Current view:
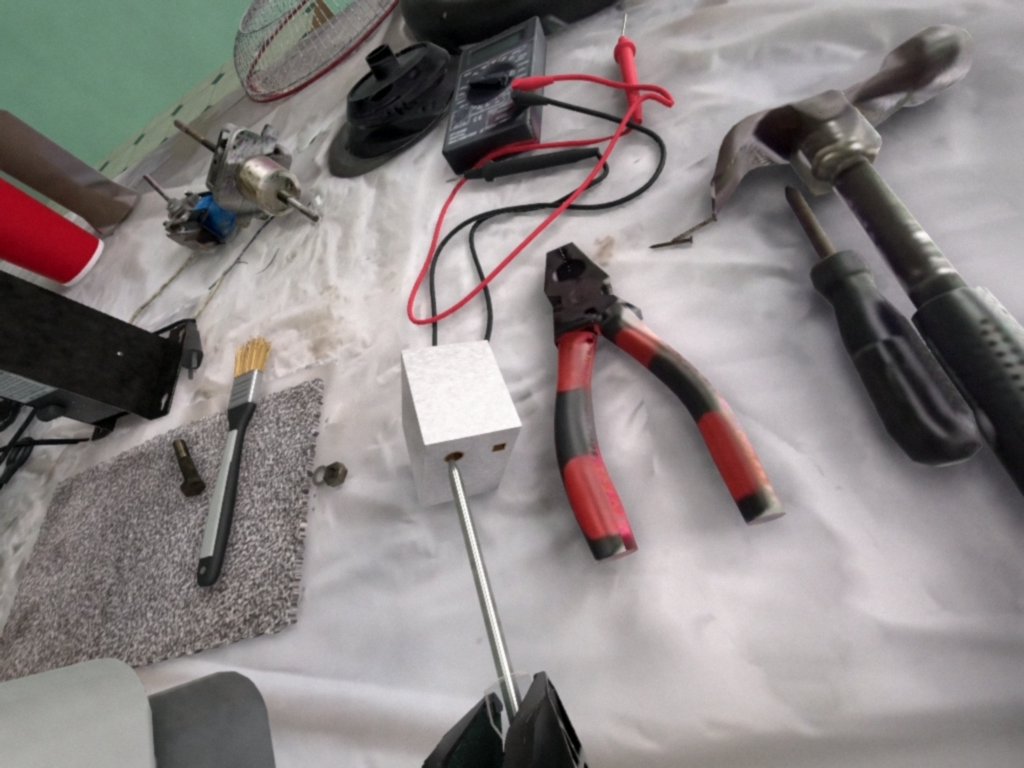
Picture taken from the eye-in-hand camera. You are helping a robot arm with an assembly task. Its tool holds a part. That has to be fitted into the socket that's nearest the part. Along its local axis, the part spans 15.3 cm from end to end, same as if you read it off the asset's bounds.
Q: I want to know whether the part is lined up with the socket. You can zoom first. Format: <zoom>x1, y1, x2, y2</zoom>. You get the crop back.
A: <zoom>400, 400, 510, 510</zoom>
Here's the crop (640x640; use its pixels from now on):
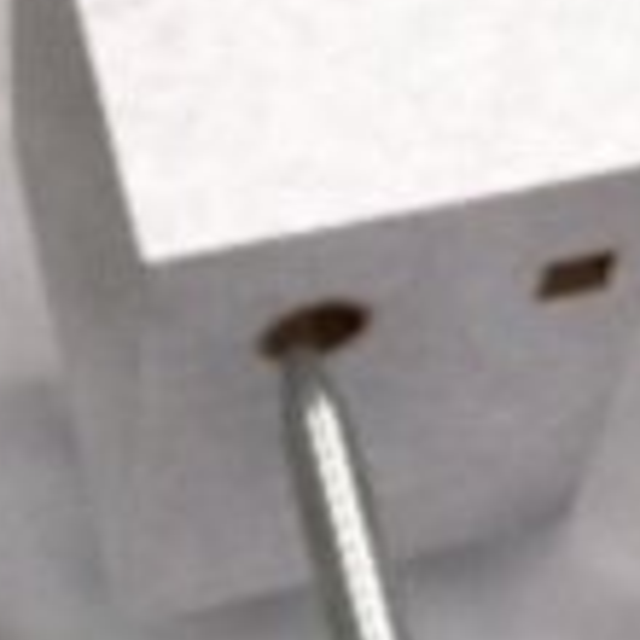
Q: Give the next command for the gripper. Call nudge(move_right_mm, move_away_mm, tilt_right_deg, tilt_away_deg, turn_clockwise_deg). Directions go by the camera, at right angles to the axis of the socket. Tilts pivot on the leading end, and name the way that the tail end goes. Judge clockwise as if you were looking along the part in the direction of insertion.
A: nudge(1.6, 2.6, 1, 5, 0)
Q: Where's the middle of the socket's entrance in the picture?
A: (315, 331)
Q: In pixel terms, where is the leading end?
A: (298, 356)
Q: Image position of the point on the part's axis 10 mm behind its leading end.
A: (330, 483)
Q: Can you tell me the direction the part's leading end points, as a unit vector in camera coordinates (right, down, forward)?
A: [-0.30, -0.73, 0.61]
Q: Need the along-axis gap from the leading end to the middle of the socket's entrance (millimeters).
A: 3
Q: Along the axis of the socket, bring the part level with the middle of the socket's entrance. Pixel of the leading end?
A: (288, 322)
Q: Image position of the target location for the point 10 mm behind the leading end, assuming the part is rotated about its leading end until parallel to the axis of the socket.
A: (335, 487)
